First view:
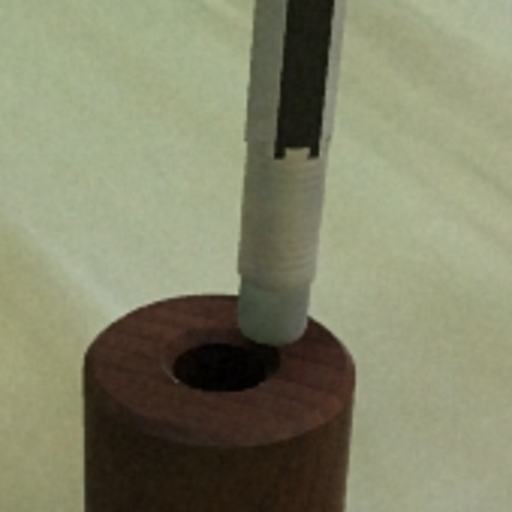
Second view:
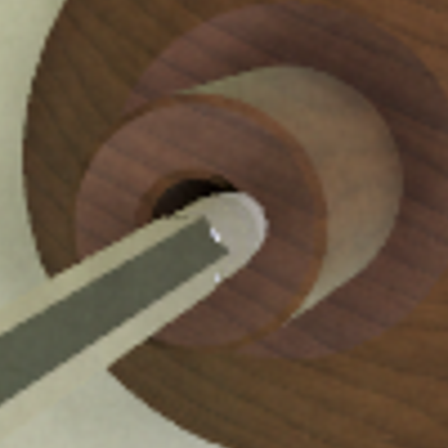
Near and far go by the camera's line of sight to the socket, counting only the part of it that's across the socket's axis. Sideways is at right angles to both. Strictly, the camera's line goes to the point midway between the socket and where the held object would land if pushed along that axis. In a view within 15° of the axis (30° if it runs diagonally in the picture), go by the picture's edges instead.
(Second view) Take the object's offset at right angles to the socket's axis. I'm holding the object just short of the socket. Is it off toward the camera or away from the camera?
It's off toward the camera.
